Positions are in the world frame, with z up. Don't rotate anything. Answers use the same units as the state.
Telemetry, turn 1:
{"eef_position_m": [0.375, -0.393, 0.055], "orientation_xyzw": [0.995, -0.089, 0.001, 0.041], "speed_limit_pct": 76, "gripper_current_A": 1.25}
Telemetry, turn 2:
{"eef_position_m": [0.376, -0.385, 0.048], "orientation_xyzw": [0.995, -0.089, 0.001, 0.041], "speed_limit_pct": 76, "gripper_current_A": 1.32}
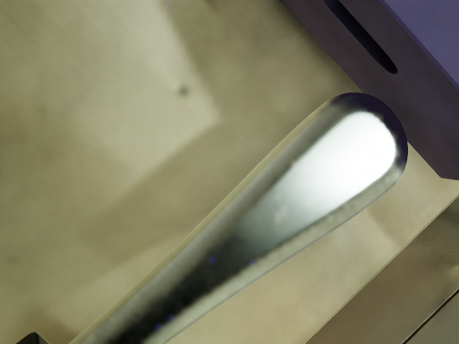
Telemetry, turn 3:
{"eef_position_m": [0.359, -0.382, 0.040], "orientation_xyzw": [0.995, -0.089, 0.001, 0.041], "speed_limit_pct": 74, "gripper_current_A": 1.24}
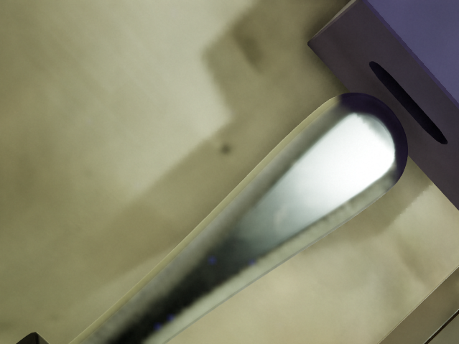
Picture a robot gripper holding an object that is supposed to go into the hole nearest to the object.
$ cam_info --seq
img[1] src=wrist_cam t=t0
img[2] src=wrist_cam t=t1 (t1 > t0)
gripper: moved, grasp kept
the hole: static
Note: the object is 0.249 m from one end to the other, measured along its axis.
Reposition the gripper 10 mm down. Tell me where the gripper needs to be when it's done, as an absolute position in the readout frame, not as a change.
[0.359, -0.382, 0.030]
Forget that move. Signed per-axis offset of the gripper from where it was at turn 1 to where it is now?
[-0.016, 0.011, -0.015]
